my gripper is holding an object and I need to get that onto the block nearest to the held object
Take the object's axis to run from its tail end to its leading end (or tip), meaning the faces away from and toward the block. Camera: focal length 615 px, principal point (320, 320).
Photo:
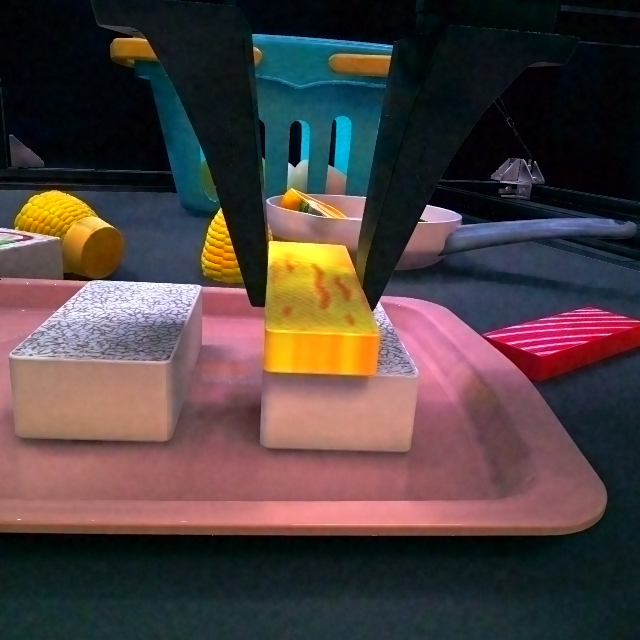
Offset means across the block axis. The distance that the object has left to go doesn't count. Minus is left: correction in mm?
6.0 mm
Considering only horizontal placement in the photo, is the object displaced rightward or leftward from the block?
It's displaced leftward.
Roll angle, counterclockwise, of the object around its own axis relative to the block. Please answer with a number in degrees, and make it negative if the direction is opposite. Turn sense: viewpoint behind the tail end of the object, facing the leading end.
1
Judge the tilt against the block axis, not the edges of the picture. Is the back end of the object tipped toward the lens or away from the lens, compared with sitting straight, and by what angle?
Toward the lens, 3°
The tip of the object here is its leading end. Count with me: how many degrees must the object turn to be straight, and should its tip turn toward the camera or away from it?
3 degrees, toward the camera.
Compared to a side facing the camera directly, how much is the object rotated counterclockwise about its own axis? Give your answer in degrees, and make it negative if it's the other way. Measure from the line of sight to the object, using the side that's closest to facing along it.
5
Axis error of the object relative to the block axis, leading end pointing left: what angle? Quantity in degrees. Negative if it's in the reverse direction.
1
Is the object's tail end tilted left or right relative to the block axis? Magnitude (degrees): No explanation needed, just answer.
1° right
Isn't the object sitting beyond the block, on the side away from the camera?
No
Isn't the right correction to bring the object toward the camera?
No
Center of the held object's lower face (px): (311, 314)
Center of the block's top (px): (332, 323)
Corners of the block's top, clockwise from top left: (268, 288), (379, 293), (423, 375), (261, 368)
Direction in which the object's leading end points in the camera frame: [-0.08, 0.93, 0.36]
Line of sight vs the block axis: 72°
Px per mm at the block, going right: 3.5
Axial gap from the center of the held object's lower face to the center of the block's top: 3.1 mm
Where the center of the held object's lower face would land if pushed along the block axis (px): (310, 325)
